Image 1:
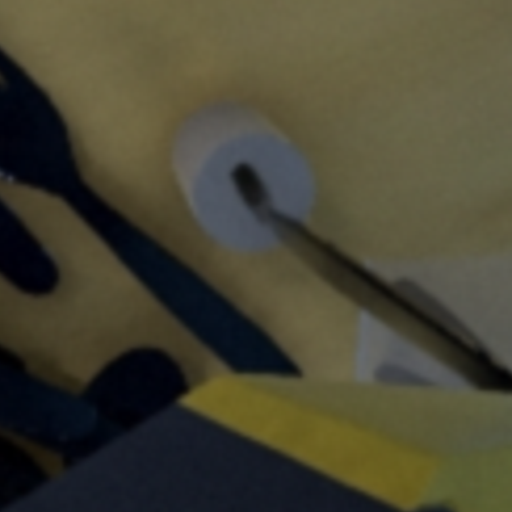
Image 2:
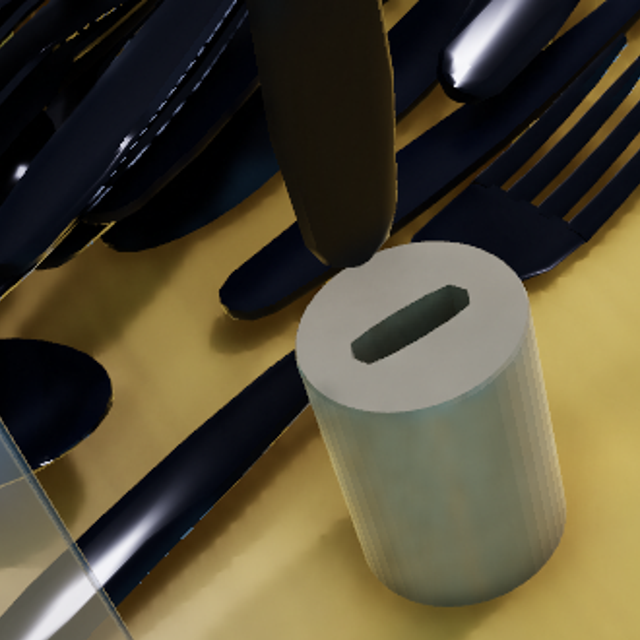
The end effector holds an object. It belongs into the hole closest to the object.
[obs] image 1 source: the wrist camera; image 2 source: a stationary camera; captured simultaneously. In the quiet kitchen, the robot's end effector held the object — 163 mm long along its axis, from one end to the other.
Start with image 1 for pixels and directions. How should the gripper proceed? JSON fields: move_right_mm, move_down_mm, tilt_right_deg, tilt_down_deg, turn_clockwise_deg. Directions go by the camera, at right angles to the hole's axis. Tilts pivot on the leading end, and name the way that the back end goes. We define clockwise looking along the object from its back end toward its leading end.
{"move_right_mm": -1.9, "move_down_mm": -3.3, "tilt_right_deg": -6, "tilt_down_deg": 4, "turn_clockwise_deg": 0}
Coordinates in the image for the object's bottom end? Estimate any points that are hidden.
[276, 225]
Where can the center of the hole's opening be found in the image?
[254, 194]
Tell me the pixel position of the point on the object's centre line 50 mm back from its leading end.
[370, 295]
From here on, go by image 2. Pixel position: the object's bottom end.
[358, 255]
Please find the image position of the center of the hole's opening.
[410, 323]
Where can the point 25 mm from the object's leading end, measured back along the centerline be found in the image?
[320, 66]
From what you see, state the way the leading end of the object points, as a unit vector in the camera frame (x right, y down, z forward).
[0.14, 0.45, 0.88]
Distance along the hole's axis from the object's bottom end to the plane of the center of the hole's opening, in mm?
13 mm
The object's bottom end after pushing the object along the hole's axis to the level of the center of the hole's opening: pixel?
[383, 341]
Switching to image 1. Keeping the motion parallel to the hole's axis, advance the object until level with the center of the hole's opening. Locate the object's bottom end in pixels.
[263, 207]
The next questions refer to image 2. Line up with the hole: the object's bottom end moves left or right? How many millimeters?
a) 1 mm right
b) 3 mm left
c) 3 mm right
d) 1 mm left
c
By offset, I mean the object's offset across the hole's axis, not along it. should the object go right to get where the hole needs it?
yes
